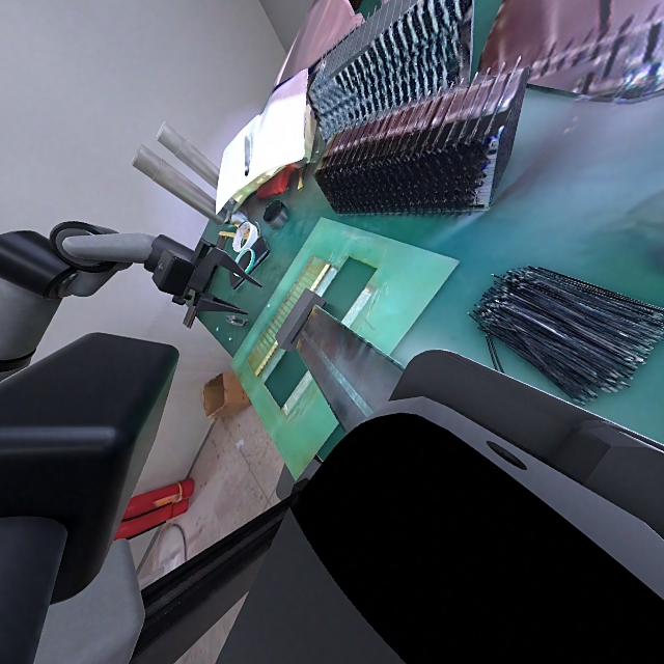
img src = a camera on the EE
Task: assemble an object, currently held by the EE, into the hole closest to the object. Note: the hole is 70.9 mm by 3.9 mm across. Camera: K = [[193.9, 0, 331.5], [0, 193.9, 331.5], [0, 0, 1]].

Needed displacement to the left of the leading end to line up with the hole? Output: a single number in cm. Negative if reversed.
-0.05

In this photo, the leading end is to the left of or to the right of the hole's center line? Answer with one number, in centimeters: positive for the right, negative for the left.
-0.05

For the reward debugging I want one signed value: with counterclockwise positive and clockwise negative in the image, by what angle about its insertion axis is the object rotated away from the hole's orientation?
9.9°

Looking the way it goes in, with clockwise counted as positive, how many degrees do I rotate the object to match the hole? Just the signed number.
+9.9

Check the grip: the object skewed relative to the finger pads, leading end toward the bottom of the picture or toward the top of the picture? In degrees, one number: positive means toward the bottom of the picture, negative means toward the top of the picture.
-0.8

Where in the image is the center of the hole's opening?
(303, 324)

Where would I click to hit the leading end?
(305, 326)

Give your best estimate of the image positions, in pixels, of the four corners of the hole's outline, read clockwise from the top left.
(315, 304), (317, 305), (291, 344), (289, 343)

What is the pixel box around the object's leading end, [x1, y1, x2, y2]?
[295, 304, 316, 348]

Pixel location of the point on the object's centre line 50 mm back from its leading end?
(317, 340)

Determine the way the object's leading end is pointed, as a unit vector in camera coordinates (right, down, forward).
[-0.40, -0.35, 0.85]

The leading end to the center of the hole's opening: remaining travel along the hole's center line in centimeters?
Can't tell exactly from this far: about 0.00 to 1.90 cm. A closer look would settle it.

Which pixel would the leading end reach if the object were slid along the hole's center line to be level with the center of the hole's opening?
(302, 323)

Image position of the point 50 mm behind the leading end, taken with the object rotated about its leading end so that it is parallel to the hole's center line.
(318, 340)

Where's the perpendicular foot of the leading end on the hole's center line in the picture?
(306, 327)
